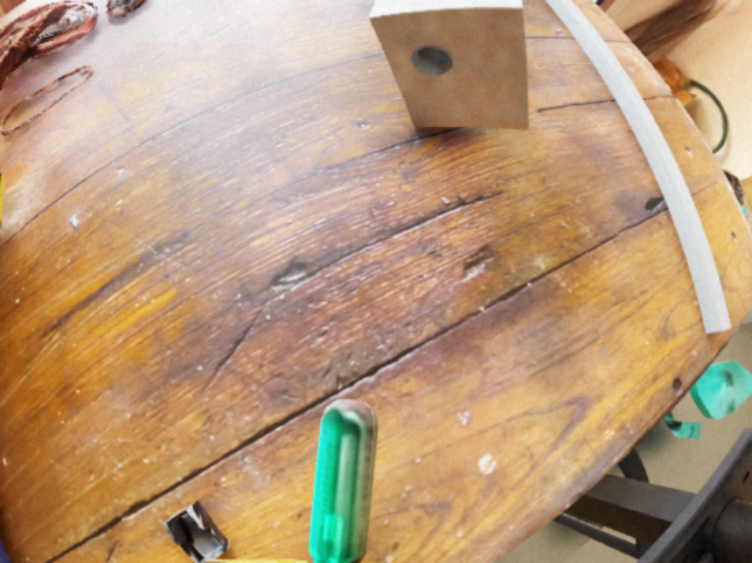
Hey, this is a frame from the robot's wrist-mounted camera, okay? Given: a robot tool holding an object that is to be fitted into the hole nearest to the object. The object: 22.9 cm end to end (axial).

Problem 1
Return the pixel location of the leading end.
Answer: (352, 400)

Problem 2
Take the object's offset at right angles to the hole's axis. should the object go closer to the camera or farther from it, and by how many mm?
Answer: farther from the camera, 8.3 mm

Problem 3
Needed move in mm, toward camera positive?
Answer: -8.3 mm

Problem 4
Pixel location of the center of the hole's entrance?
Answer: (431, 60)

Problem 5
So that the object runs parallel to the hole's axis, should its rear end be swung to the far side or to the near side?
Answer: far side

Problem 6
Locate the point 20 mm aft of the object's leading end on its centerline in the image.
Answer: (345, 462)

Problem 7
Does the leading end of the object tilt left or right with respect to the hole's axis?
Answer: left

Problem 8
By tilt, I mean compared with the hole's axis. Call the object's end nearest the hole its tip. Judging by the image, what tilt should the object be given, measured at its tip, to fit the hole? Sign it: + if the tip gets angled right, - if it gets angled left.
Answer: 5°

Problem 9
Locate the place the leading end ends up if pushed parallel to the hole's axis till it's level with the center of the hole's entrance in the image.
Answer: (426, 47)

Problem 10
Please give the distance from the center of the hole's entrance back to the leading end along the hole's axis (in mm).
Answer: 172.2

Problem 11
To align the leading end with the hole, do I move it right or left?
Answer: right

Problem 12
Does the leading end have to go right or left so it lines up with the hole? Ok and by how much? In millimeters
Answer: 3.9 mm right
